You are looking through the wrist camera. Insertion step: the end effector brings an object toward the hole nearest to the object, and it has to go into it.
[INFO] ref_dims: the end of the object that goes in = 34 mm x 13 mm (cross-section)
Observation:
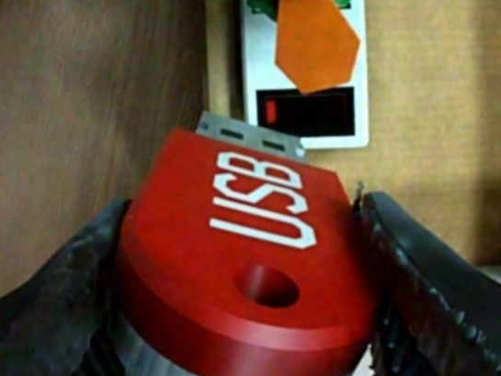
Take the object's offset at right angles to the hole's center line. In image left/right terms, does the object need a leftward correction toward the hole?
No

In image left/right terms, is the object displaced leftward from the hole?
Yes

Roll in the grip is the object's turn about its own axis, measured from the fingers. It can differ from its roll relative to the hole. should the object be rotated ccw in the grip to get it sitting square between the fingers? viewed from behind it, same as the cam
yes

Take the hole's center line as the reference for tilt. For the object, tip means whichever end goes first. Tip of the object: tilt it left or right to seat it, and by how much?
Right by 8°

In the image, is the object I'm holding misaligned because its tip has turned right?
No

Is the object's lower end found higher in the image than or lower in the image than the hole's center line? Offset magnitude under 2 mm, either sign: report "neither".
Lower

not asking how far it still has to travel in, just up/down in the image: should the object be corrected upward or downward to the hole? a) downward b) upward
b

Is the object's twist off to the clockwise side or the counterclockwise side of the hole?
clockwise

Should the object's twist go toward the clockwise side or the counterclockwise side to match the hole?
counterclockwise

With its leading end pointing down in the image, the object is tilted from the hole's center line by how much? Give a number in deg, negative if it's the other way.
-7

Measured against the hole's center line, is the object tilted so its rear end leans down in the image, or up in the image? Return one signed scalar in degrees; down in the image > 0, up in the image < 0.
7
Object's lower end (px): (247, 140)
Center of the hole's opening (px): (305, 113)
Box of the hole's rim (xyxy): [260, 90, 351, 134]
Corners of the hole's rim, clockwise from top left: (260, 93), (350, 90), (351, 132), (261, 134)
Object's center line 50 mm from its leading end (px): (246, 206)
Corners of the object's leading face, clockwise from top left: (204, 109), (299, 136), (288, 169), (194, 143)
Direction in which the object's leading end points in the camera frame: [-0.03, -0.21, 0.98]
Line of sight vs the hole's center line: 8°

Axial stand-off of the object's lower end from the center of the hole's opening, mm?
Hard to tell when looking along the axis: about 37 to 59 mm. A side view would help.
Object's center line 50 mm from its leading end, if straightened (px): (214, 180)
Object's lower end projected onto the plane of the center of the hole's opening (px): (263, 119)
